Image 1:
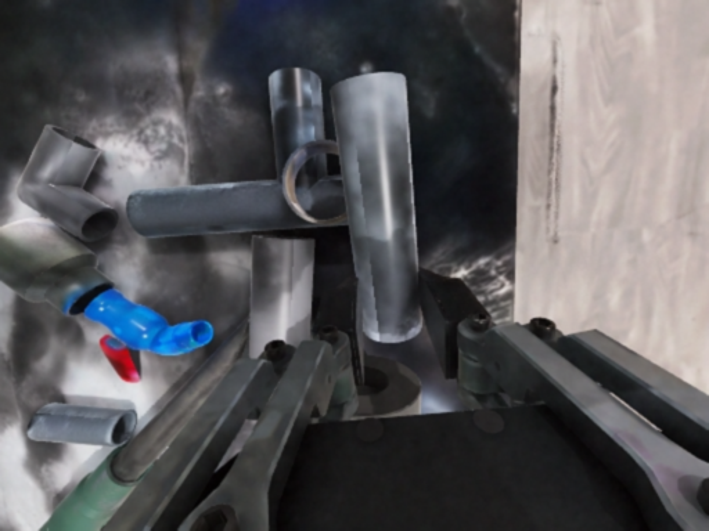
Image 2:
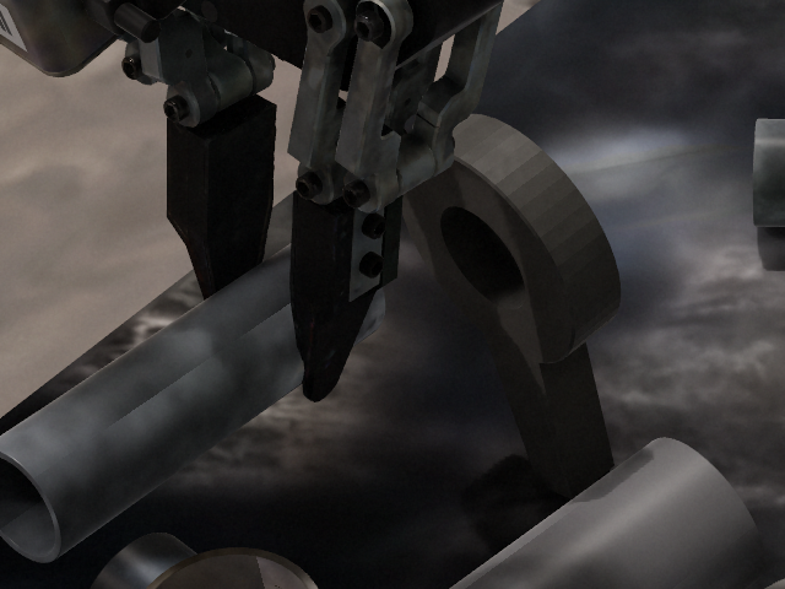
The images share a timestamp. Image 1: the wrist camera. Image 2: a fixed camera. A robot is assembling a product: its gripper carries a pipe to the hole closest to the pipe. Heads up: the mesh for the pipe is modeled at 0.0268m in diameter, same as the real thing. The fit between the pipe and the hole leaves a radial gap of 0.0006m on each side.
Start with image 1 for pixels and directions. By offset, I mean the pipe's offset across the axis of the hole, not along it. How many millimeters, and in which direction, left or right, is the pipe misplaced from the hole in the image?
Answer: 14.5 mm, right
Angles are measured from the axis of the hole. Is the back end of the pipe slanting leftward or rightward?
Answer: It slants leftward.
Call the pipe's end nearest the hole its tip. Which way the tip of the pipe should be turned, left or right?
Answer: It should be turned to the left.
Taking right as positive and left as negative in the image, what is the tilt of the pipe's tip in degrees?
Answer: 6.9°
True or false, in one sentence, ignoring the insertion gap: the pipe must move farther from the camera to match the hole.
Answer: True, it must move farther from the camera.
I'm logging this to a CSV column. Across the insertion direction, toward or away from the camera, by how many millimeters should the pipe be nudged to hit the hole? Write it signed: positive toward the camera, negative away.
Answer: -5.1
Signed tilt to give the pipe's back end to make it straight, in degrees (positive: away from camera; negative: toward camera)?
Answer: +12.4°
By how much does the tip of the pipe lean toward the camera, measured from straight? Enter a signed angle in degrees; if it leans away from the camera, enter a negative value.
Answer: -12.4°
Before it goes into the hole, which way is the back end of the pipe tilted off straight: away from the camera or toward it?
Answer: The back end is tilted 12.4° toward the camera.
